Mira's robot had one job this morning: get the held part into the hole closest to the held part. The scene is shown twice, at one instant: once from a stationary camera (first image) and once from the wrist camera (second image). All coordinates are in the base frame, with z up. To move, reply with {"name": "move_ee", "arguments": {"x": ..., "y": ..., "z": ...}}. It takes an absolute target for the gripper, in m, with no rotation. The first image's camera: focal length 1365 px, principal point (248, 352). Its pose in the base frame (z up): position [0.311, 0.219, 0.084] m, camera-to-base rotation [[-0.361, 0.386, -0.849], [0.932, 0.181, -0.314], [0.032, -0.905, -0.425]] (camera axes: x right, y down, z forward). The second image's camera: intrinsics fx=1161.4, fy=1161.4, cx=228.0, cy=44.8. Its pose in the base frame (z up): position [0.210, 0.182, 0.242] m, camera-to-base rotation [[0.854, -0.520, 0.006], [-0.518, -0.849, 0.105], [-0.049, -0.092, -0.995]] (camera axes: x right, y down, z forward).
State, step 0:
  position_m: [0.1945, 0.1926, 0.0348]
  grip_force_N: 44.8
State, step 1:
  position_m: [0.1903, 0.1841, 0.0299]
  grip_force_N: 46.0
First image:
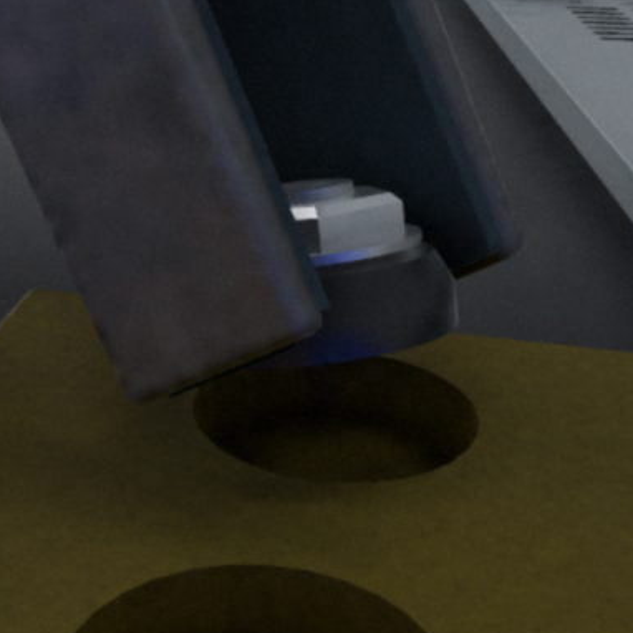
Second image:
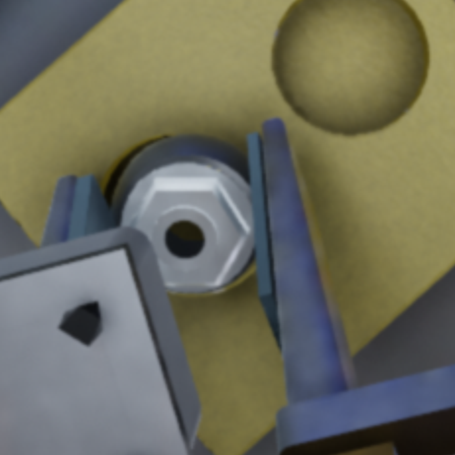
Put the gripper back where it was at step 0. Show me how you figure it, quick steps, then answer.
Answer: Now at [0.1903, 0.1841, 0.0299]
Move by [0.0042, 0.0085, 0.0049]
x: 0.1903 + 0.0042 = 0.1945
y: 0.1841 + 0.0085 = 0.1926
z: 0.0299 + 0.0049 = 0.0348
=> {"name": "move_ee", "arguments": {"x": 0.1945, "y": 0.1926, "z": 0.0348}}
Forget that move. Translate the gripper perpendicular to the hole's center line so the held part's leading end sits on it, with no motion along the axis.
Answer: {"name": "move_ee", "arguments": {"x": 0.1856, "y": 0.1858, "z": 0.0299}}
